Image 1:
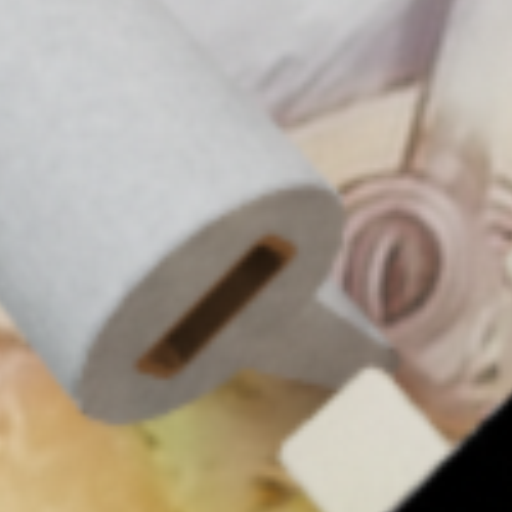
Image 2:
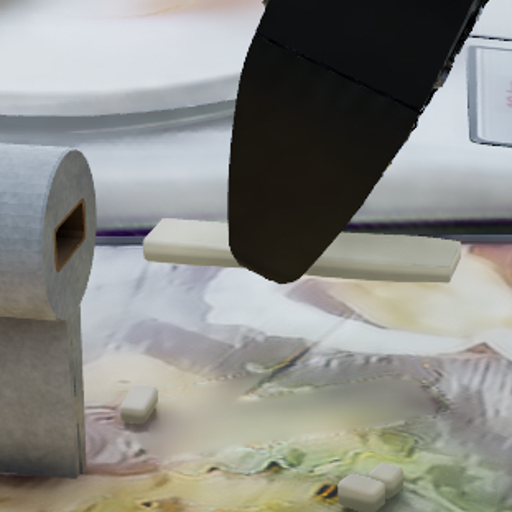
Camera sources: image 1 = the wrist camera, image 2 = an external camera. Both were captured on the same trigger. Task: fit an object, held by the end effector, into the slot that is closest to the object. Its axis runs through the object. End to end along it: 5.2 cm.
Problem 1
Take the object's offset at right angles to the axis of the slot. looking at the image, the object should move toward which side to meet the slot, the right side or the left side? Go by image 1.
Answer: the left side

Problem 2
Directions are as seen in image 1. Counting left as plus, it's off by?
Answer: -2 mm

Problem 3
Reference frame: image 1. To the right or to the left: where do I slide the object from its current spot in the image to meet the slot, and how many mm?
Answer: To the left, 2 mm
